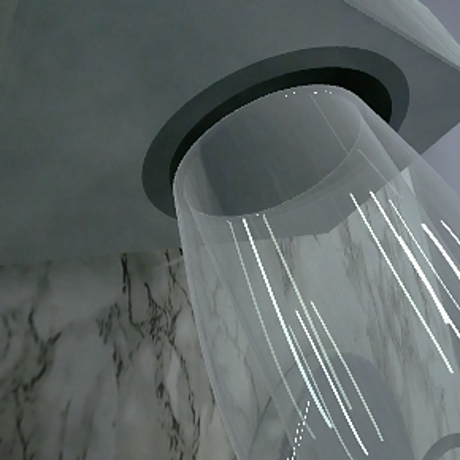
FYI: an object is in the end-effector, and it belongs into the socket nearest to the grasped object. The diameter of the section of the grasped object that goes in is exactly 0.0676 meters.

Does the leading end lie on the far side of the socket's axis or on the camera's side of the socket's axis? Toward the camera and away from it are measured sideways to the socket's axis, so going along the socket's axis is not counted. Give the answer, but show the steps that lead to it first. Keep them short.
Leading end at (279, 160), socket at (291, 153)
Gap along the axis ≈ 3.5 mm
Pushed straight in, it lands at (275, 151)
Its miss has a component of 9.2 px towards the camera
Scale that way ≈ 1.72 px/mm
Offset = 9.2 / 1.72 = 5.3 mm
Answer: Camera's side

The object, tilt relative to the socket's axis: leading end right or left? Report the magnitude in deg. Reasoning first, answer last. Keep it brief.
Leading end at (279, 160)
50 mm back along its center line: (367, 323)
If it were straight, that would be at (354, 330)
The difference has a component of 15.6 px right
At about 4.35 px/mm, that's 15.6 / 4.35 = 3.6 mm
Its rear end leans asin(3.6 / 50) = 4° that way, so its leading end points left
Answer: Left, 4°

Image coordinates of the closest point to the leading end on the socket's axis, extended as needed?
(295, 163)
